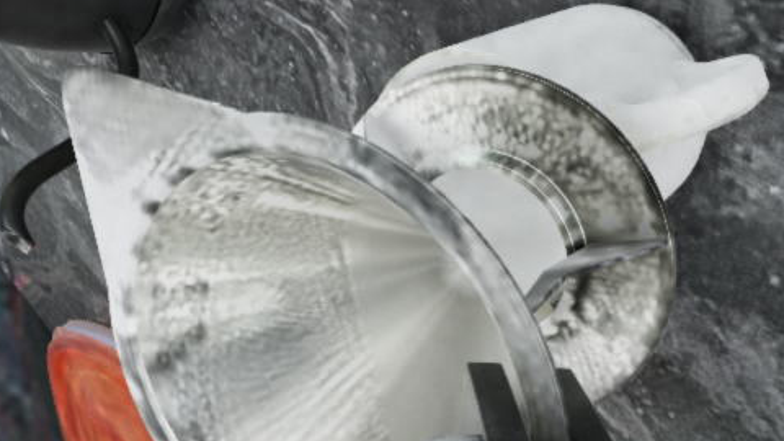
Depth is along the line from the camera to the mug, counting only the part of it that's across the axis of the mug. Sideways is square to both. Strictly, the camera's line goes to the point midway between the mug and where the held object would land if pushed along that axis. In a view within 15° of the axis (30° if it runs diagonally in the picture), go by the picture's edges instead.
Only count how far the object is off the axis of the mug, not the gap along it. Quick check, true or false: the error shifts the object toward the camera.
True
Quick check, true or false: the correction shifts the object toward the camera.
False
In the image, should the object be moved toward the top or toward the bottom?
Top
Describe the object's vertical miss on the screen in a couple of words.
Too far down
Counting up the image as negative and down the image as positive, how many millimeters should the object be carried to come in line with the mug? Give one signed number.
-16.9 mm
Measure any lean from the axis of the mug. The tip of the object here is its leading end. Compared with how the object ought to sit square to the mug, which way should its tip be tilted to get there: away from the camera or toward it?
Toward it
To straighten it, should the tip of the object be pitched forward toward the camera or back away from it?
The tip should be pitched forward toward the camera.
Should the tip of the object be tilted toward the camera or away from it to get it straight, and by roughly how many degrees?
Toward the camera, 9°
